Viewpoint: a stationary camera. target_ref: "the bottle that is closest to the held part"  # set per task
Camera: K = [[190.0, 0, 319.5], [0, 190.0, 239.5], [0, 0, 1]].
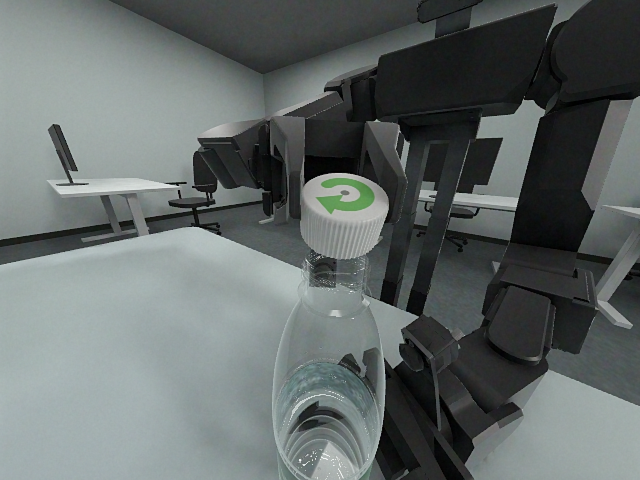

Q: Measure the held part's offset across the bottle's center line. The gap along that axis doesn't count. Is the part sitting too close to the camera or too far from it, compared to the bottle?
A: Too far
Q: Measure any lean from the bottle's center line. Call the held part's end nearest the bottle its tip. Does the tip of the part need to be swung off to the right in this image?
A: Yes.
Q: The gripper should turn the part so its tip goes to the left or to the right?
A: So the tip goes to the right.
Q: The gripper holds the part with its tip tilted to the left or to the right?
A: The tip is tilted to the left.
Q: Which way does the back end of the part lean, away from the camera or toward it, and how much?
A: Toward the camera, 25 degrees.
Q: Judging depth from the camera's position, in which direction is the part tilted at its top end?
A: Toward the camera's position
